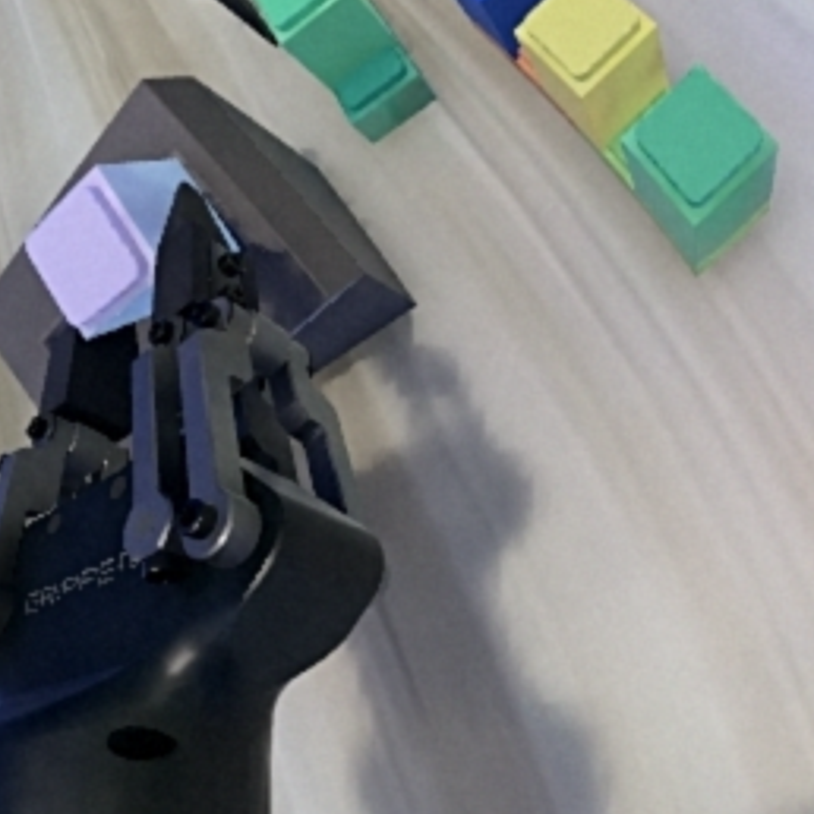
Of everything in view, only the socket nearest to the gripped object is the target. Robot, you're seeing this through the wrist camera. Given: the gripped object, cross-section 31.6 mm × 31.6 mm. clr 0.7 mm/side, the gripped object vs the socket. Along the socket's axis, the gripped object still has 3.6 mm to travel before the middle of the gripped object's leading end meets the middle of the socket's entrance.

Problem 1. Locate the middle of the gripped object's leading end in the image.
(171, 235)
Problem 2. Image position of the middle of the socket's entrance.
(178, 241)
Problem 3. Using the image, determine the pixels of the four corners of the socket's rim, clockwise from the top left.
(175, 161), (249, 249), (180, 317), (116, 234)
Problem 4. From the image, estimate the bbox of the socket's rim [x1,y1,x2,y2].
[116, 161, 249, 317]
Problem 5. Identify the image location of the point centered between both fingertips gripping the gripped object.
(147, 219)
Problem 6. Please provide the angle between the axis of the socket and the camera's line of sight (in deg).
36 degrees
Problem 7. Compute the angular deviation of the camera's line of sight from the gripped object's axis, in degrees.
32 degrees
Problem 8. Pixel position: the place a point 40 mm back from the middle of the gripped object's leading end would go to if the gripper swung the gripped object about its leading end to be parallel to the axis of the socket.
(80, 267)
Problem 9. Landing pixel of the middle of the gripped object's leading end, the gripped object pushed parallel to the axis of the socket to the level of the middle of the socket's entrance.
(178, 233)
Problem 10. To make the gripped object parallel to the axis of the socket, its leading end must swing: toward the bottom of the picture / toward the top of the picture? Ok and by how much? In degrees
up, 3 degrees
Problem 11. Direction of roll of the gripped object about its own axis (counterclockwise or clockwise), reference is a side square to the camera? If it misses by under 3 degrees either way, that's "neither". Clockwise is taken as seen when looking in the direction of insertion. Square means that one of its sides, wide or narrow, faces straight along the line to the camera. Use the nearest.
counterclockwise
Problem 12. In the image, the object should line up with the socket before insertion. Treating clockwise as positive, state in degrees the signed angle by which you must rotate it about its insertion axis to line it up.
-5°
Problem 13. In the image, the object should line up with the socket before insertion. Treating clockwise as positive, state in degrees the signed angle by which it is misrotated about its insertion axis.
+5°
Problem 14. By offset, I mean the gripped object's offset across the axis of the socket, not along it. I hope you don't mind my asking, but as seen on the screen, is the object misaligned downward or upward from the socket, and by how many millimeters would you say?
Upward, 2.3 mm
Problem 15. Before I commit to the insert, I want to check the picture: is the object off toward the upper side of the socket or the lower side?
It's off toward the upper side in the picture.
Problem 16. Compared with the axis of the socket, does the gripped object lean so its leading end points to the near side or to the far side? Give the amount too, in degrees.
far side, 4 degrees
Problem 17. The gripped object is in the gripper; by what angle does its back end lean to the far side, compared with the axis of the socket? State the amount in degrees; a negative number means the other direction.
-4
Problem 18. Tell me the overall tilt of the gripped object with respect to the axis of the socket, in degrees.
5 degrees
